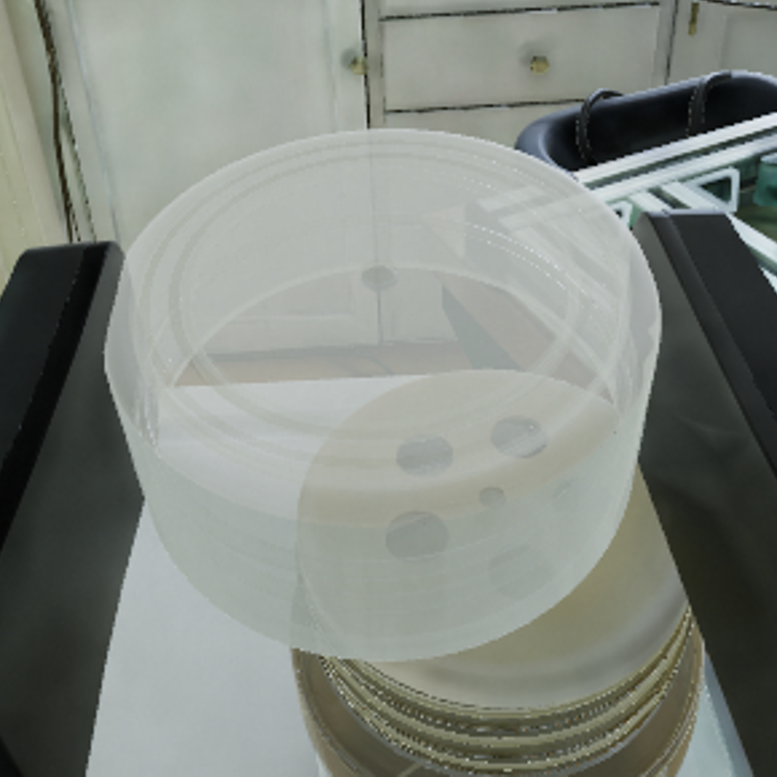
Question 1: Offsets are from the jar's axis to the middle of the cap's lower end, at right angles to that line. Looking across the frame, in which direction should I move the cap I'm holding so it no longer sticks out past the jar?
To the right.

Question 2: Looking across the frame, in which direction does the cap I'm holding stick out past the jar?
To the left.

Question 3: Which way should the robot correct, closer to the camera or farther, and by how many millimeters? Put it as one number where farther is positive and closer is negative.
+2.4 mm

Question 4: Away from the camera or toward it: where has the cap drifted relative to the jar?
Toward it

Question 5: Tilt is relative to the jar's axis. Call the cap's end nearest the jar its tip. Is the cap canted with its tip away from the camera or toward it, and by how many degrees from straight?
Tip away from the camera, 7°

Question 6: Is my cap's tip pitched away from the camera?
Yes.

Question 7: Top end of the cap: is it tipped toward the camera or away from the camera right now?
toward
